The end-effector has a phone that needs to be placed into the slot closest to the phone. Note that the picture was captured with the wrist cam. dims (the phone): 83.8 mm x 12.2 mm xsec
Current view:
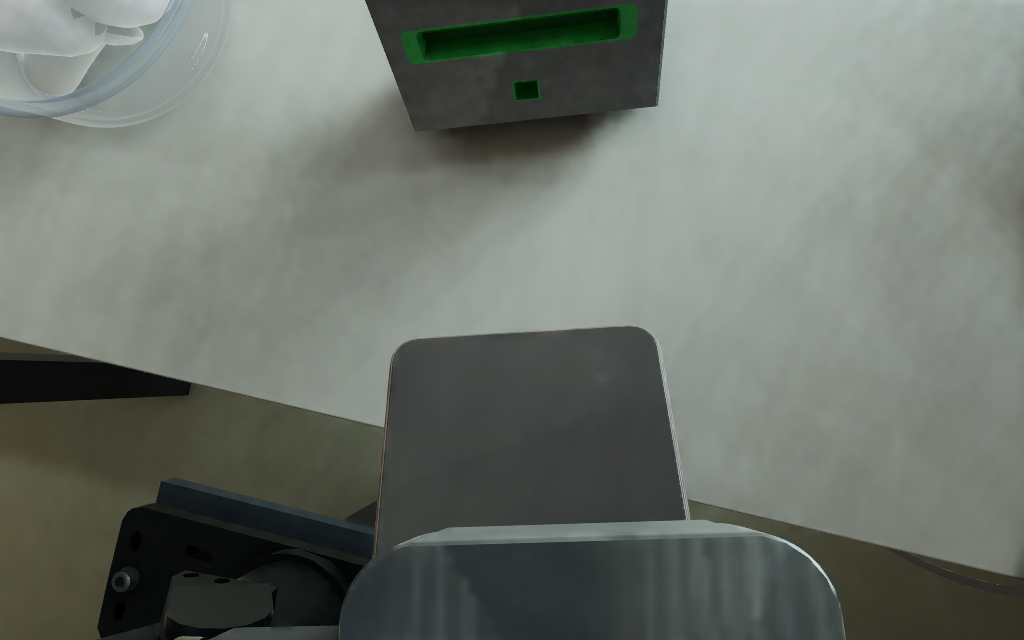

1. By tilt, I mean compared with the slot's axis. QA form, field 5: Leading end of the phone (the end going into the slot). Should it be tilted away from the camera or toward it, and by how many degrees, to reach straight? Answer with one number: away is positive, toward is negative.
-6°
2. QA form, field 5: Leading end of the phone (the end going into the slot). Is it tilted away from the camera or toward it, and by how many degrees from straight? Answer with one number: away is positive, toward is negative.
6°
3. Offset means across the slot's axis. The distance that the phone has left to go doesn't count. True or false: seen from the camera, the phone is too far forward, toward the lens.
True
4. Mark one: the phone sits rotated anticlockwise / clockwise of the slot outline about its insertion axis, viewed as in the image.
clockwise
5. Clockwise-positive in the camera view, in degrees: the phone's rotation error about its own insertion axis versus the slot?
3°
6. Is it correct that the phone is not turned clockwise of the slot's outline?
No
